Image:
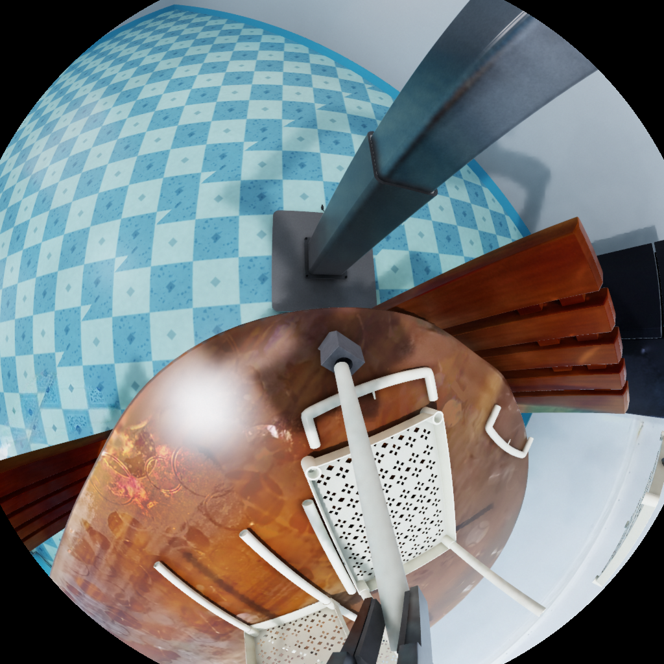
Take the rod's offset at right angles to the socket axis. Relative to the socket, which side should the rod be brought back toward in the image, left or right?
Right
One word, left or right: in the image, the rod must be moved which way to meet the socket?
right
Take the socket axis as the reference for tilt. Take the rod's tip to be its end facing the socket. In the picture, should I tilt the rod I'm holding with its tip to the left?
No
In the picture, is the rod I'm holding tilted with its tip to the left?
Yes
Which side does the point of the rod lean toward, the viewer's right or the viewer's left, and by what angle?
The viewer's left, 3°
